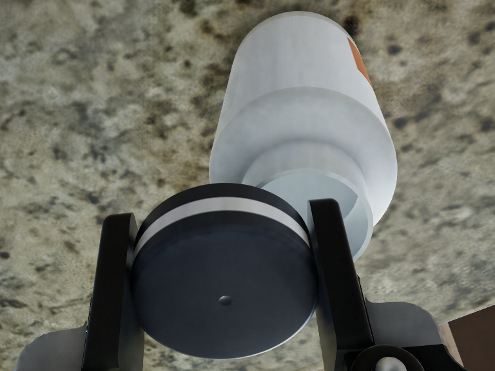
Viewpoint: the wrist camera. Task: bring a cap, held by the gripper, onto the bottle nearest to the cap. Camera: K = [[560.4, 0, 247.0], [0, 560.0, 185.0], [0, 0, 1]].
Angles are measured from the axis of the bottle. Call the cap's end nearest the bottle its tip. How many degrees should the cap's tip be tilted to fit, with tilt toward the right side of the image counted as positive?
7°
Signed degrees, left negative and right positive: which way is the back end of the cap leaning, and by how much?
+7°
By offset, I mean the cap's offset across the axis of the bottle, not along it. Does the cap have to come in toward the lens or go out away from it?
in
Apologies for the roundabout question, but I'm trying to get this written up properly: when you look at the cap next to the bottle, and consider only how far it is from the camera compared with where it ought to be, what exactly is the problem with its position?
It's too far from the camera
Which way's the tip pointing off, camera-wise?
Toward the camera.
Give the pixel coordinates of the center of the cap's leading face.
[223, 253]
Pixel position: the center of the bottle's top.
[304, 227]
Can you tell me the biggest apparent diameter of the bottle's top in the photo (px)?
136 px
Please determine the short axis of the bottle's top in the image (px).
110 px
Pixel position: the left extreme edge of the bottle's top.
[236, 223]
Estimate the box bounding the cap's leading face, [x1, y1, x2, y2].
[134, 181, 311, 313]
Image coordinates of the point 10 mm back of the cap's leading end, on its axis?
[224, 285]
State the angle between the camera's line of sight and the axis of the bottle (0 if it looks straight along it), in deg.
35°
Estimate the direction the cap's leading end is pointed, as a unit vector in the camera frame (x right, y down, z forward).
[-0.06, -0.58, 0.82]
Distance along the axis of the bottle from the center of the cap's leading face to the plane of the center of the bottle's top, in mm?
7.5 mm
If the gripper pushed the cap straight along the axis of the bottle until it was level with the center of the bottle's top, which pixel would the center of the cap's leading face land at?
[226, 234]
